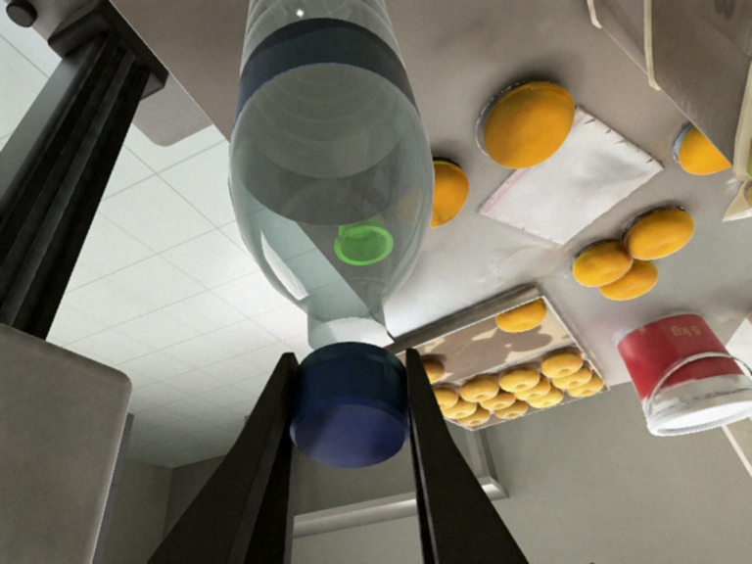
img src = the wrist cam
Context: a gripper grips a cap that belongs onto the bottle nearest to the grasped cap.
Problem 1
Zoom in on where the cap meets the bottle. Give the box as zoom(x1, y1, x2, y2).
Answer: zoom(250, 290, 440, 480)
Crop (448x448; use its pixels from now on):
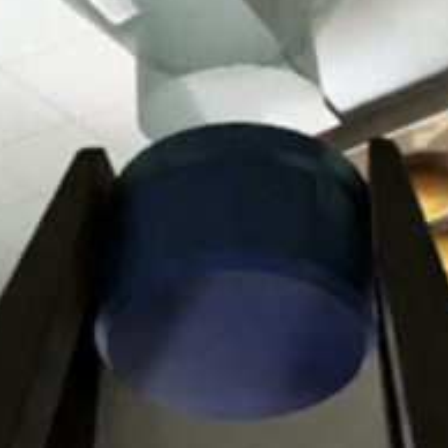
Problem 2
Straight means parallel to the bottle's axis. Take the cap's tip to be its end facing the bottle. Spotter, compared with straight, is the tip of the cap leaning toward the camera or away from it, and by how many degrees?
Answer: Away from the camera, 17°
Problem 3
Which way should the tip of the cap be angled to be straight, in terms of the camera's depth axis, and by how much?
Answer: Toward the camera, 17°
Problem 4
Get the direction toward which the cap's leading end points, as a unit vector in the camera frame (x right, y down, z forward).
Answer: [-0.02, -0.60, 0.80]
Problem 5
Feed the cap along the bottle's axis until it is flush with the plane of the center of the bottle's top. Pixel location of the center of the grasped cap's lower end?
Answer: (233, 127)
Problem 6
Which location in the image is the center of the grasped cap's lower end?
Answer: (241, 216)
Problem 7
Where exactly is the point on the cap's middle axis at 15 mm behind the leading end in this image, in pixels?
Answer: (238, 314)
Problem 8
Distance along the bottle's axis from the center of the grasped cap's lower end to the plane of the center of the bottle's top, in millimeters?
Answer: 13.5 mm
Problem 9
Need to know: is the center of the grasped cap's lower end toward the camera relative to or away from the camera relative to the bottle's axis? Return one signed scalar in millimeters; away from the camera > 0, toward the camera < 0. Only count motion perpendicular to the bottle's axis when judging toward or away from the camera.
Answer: 3.5
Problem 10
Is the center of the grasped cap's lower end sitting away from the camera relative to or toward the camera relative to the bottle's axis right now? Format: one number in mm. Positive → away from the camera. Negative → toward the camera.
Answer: 3.5
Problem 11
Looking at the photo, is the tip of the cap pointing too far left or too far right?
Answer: It's pointing too far right.
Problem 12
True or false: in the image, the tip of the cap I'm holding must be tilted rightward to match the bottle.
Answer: False
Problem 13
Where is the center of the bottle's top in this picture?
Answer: (231, 115)
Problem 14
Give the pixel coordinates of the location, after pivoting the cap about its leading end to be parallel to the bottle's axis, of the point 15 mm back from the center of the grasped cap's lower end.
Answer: (251, 330)
